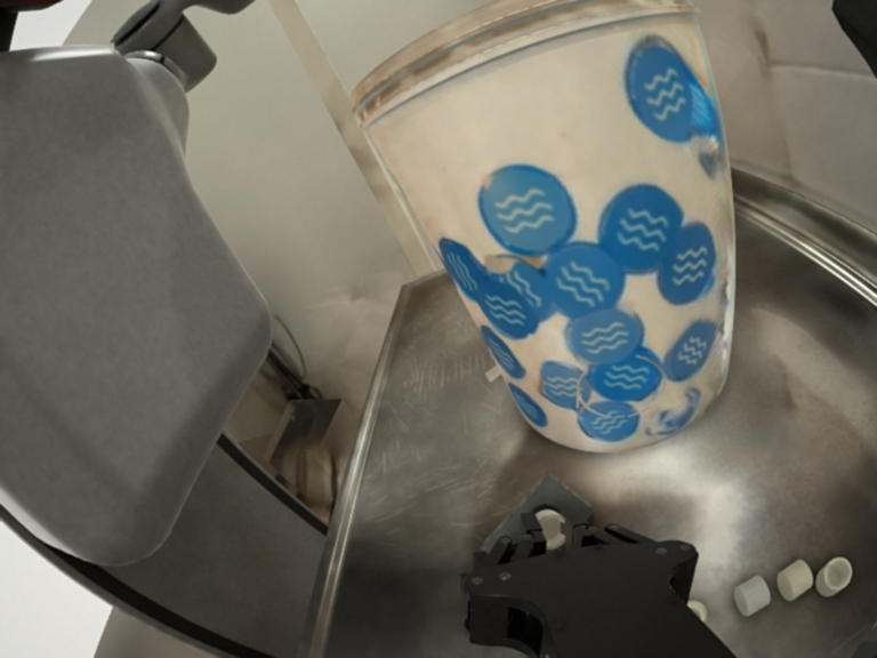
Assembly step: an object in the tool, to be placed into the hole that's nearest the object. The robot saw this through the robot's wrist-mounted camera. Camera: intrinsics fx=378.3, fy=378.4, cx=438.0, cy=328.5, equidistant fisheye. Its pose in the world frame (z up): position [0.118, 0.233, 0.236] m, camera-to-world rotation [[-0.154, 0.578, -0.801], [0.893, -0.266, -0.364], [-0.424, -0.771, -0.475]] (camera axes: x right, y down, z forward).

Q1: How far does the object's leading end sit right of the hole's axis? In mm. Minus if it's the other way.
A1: +0.1

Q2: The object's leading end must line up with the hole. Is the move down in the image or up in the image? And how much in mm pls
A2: 0.3 mm down

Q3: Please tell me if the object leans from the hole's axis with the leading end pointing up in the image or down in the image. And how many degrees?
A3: 3° down

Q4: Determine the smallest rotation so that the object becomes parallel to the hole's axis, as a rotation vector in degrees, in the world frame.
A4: [8, 1, -7]

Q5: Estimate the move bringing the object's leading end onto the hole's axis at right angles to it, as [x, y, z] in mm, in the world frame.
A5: [0.2, -0.1, -0.1]

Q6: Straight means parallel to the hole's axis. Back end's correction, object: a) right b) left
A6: b
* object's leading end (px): (545, 526)
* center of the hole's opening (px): (544, 520)
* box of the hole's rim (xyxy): [527, 504, 561, 535]
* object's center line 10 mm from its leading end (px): (549, 530)
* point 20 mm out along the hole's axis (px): (545, 529)
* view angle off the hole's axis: 15°
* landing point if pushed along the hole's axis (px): (544, 519)
